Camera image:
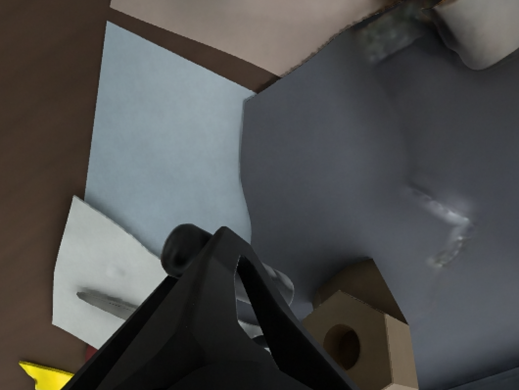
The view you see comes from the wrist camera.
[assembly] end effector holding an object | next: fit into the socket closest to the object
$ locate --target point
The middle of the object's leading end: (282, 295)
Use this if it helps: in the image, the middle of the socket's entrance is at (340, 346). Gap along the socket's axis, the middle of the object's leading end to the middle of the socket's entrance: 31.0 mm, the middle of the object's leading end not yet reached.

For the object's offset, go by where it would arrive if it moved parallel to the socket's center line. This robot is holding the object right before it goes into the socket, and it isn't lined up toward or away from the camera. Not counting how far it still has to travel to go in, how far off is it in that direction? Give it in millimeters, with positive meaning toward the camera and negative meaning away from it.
-14 mm
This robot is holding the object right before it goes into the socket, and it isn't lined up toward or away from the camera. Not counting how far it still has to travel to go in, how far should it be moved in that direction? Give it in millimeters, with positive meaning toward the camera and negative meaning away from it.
+14 mm
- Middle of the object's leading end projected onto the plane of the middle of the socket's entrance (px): (322, 311)
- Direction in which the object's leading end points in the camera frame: [0.64, 0.47, 0.61]
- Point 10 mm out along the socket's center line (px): (328, 342)
